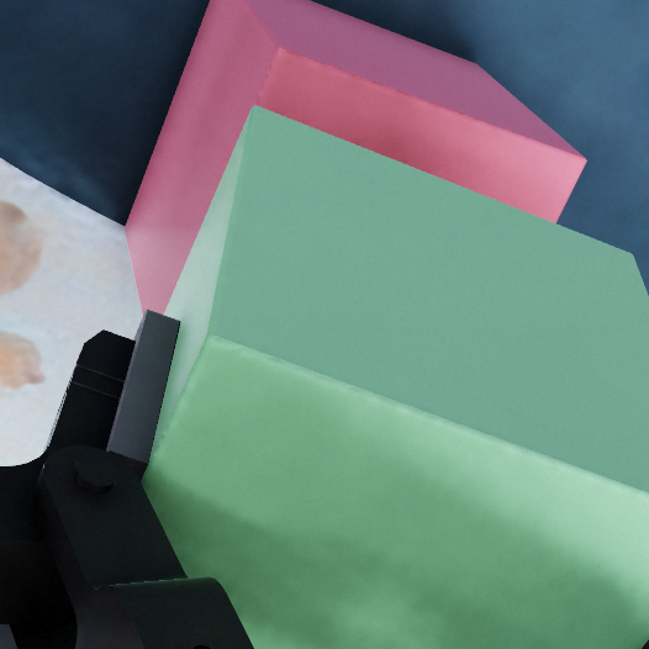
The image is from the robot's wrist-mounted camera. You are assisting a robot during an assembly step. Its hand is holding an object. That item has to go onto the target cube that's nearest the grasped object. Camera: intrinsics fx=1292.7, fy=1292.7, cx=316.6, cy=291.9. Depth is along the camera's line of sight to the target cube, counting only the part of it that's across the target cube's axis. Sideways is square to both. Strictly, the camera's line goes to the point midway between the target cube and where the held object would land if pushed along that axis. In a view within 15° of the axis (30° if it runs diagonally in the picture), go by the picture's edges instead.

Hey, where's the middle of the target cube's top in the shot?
[370, 261]
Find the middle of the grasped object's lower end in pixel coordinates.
[363, 342]
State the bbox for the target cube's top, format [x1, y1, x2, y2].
[149, 44, 591, 442]
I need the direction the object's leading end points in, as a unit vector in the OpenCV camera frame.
[0.03, -0.51, 0.86]
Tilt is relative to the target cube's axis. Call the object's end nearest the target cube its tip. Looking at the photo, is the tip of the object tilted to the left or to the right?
To the right.
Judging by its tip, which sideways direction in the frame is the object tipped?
Right
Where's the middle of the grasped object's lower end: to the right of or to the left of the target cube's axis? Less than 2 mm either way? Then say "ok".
left
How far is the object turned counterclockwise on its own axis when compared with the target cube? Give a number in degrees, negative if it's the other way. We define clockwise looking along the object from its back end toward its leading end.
0.6
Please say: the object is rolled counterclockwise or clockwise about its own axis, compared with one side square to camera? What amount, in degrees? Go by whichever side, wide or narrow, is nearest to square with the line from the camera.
clockwise, 23.7 degrees
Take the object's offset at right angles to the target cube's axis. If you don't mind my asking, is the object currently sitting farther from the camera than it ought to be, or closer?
closer
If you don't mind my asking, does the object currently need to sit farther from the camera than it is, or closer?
farther
